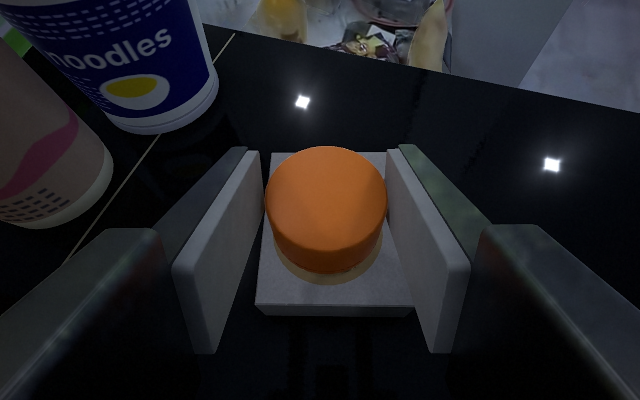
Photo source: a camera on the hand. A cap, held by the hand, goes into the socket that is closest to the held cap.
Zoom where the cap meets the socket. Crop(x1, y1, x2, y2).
crop(200, 110, 470, 380)
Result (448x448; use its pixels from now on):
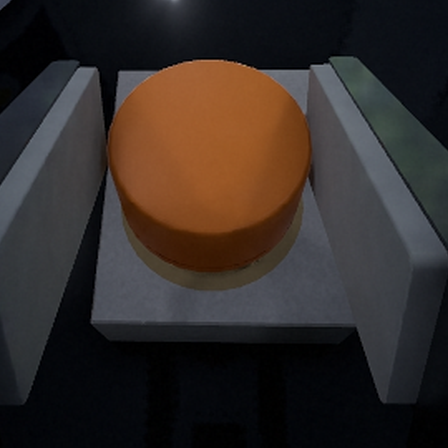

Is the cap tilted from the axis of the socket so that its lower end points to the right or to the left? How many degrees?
1° left

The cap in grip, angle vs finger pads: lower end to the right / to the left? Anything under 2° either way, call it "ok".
ok

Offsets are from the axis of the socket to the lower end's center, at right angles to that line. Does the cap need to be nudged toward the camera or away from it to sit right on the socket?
Away from it

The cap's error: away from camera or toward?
Toward the camera.
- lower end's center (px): [209, 186]
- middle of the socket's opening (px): [211, 200]
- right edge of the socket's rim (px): [288, 197]
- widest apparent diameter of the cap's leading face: 177 px
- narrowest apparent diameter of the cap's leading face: 160 px
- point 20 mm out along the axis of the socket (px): [210, 162]
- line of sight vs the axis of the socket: 23°
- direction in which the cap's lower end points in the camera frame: [0.02, 0.48, 0.87]
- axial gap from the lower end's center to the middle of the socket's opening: 32 mm
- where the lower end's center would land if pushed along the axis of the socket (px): [211, 242]
